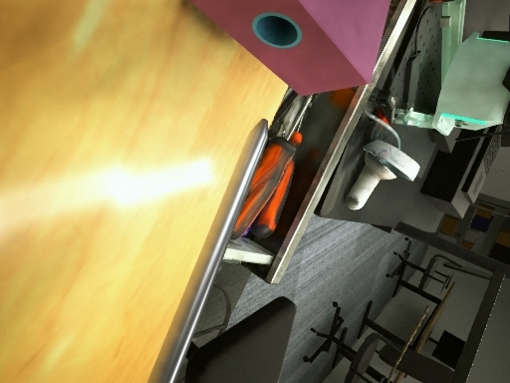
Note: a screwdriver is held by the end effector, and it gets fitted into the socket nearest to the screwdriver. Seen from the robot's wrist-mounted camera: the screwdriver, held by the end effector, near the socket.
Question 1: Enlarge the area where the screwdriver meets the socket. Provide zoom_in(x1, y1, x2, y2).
zoom_in(160, 0, 450, 290)
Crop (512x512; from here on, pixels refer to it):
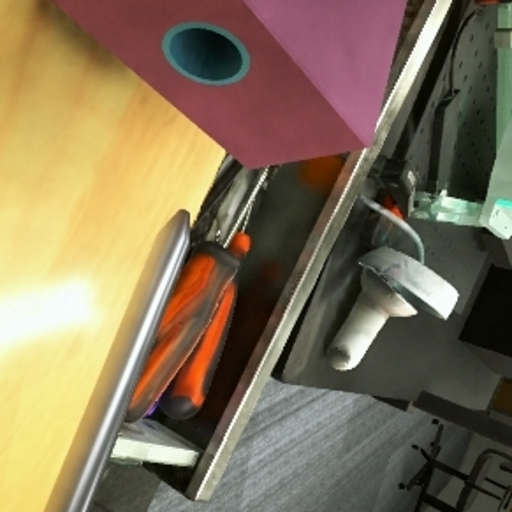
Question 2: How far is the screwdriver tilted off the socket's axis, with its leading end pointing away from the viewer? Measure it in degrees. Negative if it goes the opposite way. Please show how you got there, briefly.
If it were straight, the screwdriver would be seen about 69° from end-on
It's seen about 58° from end-on
Its rear end leans 69 - 58 = 11° toward the viewer, so its leading end points away from the viewer
Answer: 11
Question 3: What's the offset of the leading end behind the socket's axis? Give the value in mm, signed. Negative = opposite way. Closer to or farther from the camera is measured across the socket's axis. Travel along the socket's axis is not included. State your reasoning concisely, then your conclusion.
Leading end at [184, 212], socket at [205, 55]
Gap along the axis ≈ 20.6 mm
Pushed straight in, it lands at [227, 67]
Its miss has a component of 3.9 px away from the viewer
Scale that way ≈ 4.98 px/mm
Offset = 3.9 / 4.98 = 0.8 mm
Answer: 0.8
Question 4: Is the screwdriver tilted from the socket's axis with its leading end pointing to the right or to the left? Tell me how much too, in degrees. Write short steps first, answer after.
Leading end at [184, 212]
30 mm back along its center line: [91, 439]
If it were straight, that would be at [114, 448]
The difference has a component of 24.3 px to the left
At about 8.98 px/mm, that's 24.3 / 8.98 = 2.7 mm
Its rear end leans asin(2.7 / 30) = 5° that way, so its leading end points to the right
Answer: Right, 5°
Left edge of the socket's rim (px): [169, 43]
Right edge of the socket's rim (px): [241, 67]
